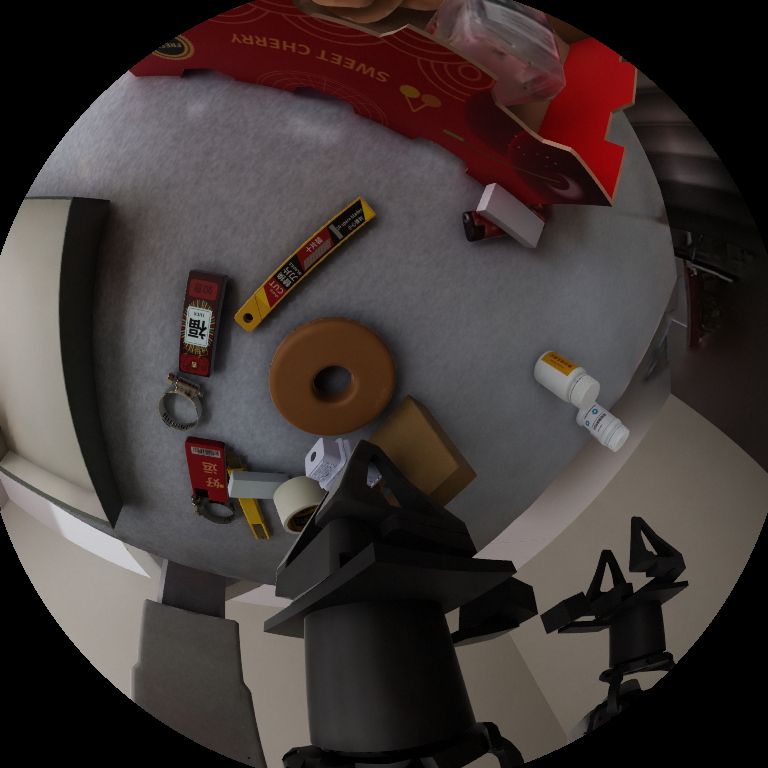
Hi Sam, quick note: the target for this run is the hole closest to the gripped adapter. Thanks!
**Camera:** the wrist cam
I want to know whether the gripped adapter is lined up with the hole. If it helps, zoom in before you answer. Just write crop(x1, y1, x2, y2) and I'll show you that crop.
crop(300, 400, 440, 540)
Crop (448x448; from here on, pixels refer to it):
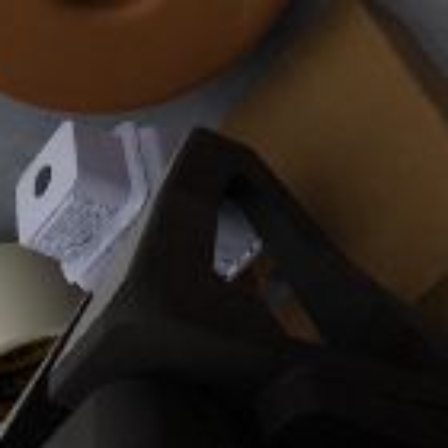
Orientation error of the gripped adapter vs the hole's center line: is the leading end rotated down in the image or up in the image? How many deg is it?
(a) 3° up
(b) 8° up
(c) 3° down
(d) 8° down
a
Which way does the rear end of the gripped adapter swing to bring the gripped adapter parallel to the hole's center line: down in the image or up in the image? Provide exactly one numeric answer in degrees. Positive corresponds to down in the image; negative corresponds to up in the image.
-3
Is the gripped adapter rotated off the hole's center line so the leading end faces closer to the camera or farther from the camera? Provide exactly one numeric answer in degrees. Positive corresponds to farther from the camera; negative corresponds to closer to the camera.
-1
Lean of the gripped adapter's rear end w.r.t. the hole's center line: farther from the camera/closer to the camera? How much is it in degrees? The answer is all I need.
Farther, 1°
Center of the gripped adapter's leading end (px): (272, 259)
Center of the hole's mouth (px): (295, 267)
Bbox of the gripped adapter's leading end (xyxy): [248, 227, 297, 290]
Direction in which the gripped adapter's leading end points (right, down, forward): [0.75, 0.43, 0.50]
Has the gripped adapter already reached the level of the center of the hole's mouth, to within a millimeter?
No
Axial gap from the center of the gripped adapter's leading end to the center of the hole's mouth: 6 mm
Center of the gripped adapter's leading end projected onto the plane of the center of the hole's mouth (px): (294, 267)
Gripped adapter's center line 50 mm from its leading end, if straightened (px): (70, 178)
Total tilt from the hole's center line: 3°
